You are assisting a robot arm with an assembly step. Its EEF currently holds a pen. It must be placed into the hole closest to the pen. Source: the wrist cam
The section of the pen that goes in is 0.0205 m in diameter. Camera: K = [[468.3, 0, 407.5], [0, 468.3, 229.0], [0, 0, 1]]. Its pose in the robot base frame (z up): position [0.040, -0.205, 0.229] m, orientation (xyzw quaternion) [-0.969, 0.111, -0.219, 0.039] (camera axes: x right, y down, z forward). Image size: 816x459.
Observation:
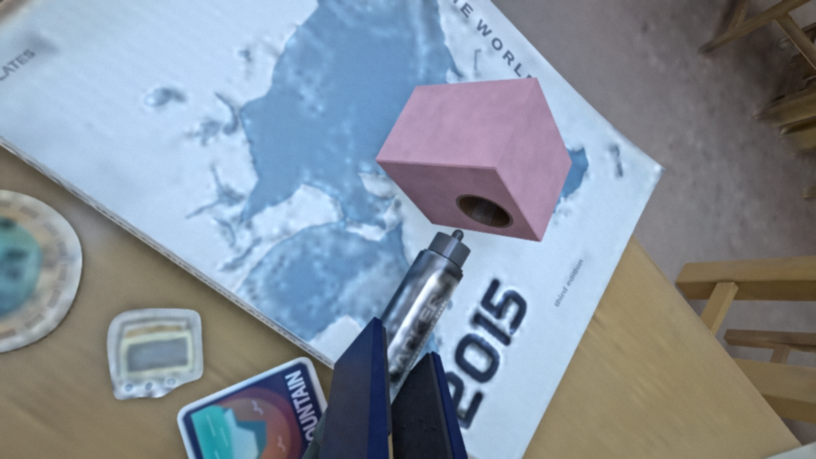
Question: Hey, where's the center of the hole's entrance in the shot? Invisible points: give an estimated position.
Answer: (484, 211)

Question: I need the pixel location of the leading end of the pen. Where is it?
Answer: (460, 230)

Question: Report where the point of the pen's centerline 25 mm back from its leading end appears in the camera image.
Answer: (430, 282)

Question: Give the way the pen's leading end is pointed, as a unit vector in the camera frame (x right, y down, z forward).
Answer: [0.51, -0.84, 0.17]

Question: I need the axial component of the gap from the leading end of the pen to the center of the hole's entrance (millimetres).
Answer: 8.0 mm

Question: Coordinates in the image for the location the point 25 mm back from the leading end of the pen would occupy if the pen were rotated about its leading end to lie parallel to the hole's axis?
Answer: (436, 283)

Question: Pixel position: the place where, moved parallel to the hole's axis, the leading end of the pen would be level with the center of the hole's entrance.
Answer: (468, 214)

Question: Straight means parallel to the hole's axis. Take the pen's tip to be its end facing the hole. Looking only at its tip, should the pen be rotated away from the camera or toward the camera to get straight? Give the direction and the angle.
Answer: Away from the camera, 8°

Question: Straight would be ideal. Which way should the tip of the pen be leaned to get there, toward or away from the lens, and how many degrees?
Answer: Away from the lens, 8°

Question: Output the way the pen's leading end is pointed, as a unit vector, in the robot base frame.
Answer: [0.69, 0.71, 0.16]

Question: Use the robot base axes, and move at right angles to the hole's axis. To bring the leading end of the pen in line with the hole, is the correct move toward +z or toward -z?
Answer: +z

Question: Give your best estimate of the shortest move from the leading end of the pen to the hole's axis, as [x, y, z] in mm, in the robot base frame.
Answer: [0.9, -0.9, 10.1]

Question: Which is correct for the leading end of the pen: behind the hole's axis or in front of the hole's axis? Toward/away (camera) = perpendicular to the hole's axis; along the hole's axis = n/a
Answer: behind

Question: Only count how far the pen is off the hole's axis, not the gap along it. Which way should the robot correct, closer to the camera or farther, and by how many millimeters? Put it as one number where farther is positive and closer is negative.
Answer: -8.5 mm

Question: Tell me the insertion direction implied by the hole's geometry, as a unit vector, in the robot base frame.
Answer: [0.68, 0.74, 0.00]

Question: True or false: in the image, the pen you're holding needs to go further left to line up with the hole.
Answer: False

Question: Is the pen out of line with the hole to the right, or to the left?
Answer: left
